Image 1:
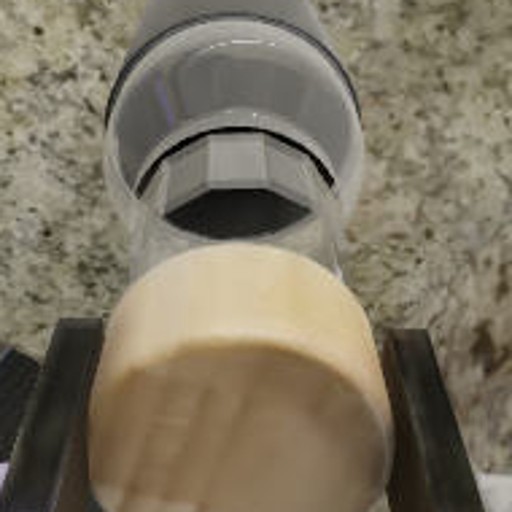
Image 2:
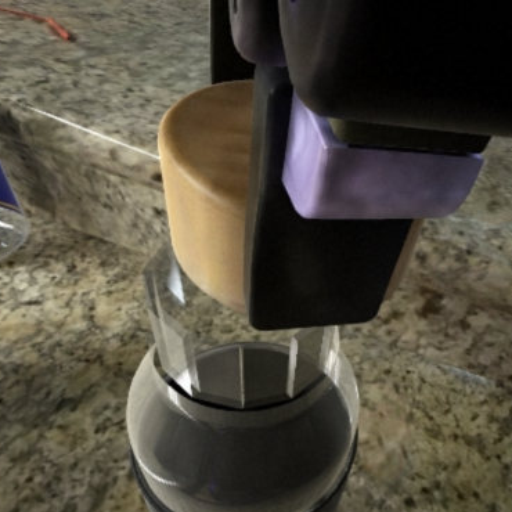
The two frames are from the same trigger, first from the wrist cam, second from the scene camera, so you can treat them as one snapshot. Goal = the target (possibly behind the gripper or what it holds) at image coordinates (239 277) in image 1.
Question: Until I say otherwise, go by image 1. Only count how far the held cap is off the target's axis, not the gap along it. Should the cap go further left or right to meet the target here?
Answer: right
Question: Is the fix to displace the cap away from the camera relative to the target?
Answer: No
